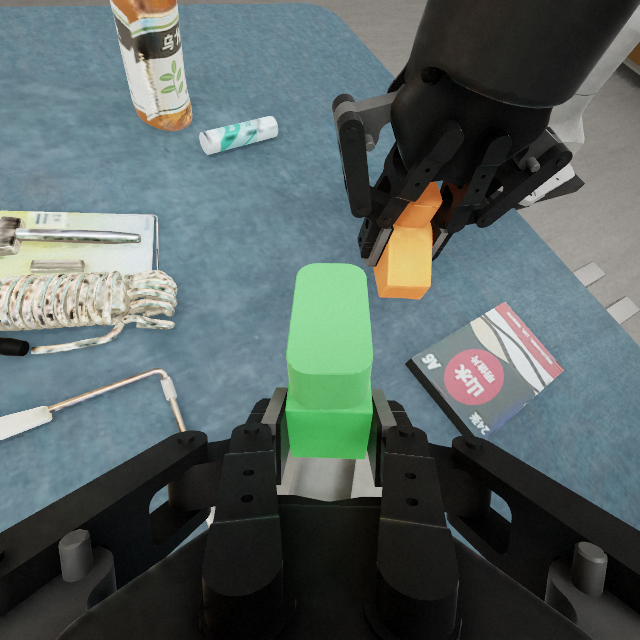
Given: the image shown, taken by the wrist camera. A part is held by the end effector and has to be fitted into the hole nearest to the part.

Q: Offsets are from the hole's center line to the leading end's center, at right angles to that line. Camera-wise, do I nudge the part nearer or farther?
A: farther
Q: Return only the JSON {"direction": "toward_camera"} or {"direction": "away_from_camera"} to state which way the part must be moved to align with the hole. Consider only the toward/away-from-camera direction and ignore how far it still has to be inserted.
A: {"direction": "away_from_camera"}
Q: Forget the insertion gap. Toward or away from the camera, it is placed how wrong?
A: Too much toward the camera
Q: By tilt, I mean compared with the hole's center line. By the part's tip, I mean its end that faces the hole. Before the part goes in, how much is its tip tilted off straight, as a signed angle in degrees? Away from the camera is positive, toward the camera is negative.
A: +5°
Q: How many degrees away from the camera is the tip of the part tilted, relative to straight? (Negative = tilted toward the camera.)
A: 5°
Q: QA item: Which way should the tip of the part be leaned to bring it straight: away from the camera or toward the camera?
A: The tip should be leaned 5° toward the camera.
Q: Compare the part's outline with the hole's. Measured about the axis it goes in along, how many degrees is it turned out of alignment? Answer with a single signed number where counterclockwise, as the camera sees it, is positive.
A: +9 degrees
